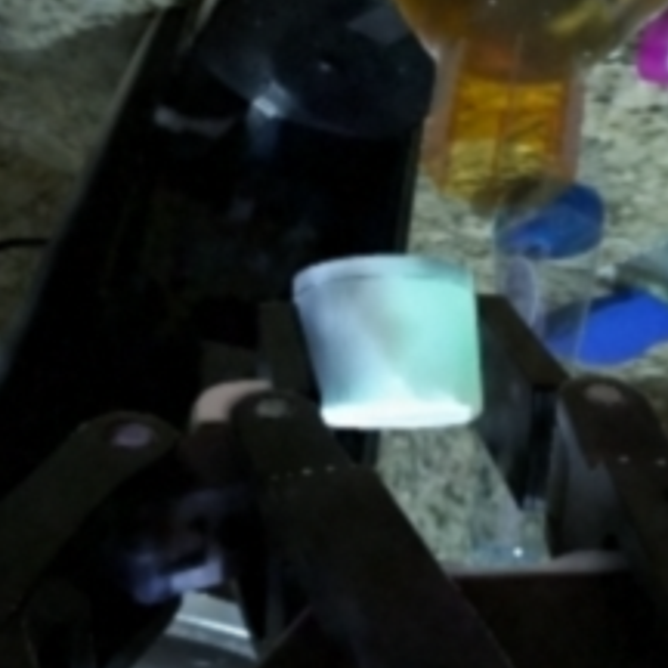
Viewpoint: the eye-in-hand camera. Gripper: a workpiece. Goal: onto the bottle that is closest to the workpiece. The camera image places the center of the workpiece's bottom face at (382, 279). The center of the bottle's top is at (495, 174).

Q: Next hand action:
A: Swing the workpiece's rear end 12° left and 7° towards the camera, pivoting on its leading end. Shift the workpiece 16 mm right and 8 mm towards the camera. Then push it straight on.
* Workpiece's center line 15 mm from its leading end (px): (384, 362)
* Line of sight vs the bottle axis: 60°
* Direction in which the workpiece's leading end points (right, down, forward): [0.02, -0.95, 0.32]
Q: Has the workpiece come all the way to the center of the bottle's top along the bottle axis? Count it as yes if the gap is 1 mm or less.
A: No
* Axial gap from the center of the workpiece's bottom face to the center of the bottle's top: 20 mm
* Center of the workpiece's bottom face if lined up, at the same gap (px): (479, 278)
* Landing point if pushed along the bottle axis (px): (401, 182)
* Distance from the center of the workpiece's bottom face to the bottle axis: 18 mm
